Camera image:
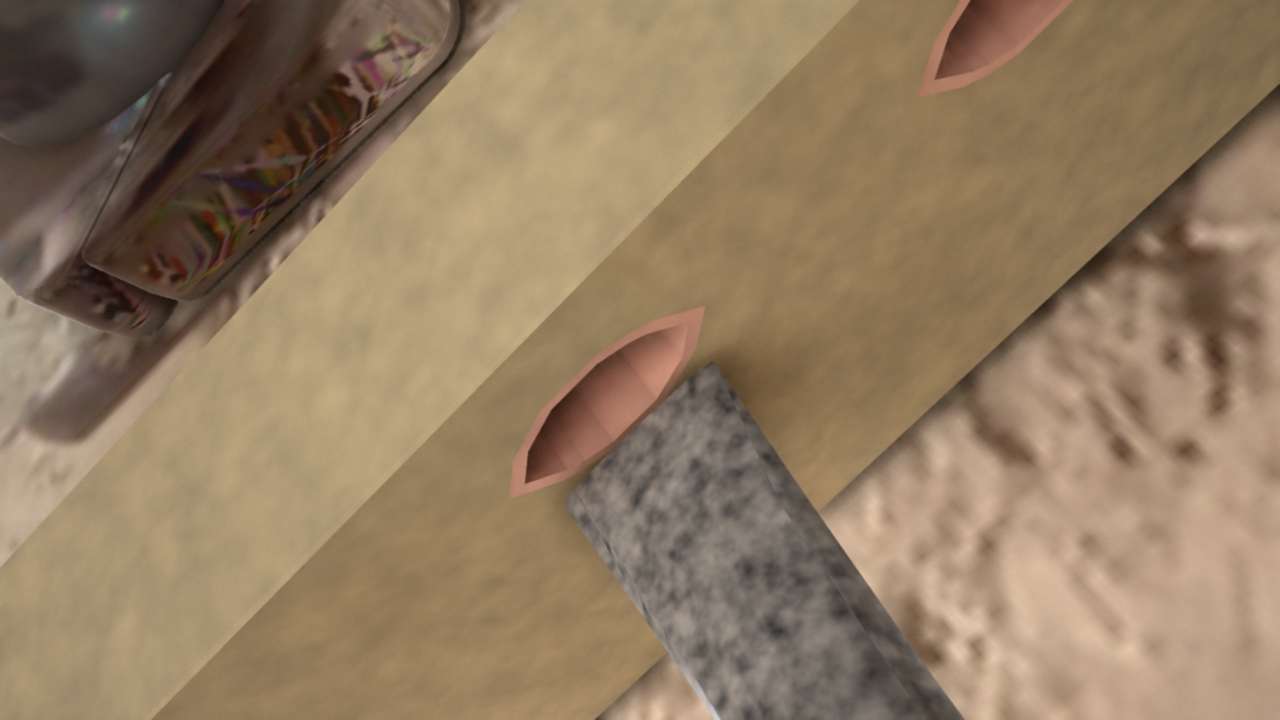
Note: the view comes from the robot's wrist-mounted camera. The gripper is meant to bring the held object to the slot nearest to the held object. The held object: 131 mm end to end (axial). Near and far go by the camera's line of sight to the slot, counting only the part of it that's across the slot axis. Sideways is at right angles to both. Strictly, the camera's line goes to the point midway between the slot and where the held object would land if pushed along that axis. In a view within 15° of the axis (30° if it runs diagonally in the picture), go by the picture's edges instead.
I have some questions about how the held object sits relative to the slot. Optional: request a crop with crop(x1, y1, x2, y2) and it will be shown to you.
crop(420, 110, 1030, 720)
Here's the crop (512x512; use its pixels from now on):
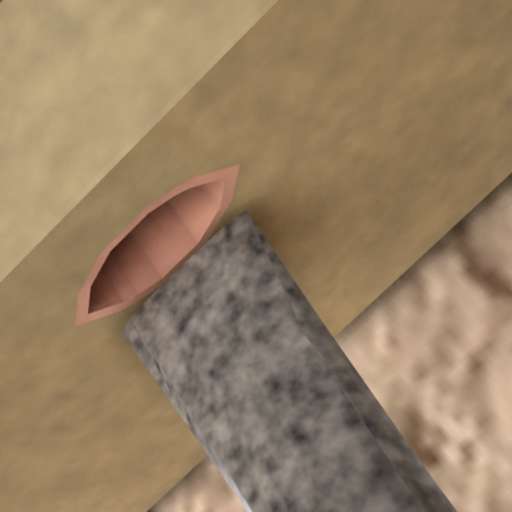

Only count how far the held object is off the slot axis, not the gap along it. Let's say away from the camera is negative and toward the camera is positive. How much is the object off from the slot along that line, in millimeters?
-6 mm

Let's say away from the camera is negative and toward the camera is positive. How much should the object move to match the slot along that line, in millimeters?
+6 mm
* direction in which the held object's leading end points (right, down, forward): [-0.47, -0.64, 0.60]
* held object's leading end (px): [181, 270]

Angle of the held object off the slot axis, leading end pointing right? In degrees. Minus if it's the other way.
1.0
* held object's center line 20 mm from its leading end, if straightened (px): [262, 380]

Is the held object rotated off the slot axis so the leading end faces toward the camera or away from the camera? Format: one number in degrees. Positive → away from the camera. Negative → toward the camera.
1.8

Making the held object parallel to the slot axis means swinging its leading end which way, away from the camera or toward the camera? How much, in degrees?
toward, 1.8°
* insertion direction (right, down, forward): [-0.50, -0.65, 0.58]
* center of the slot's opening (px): [155, 246]
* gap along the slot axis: 2 mm
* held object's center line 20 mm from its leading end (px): [258, 380]
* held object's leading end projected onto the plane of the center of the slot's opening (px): [175, 261]
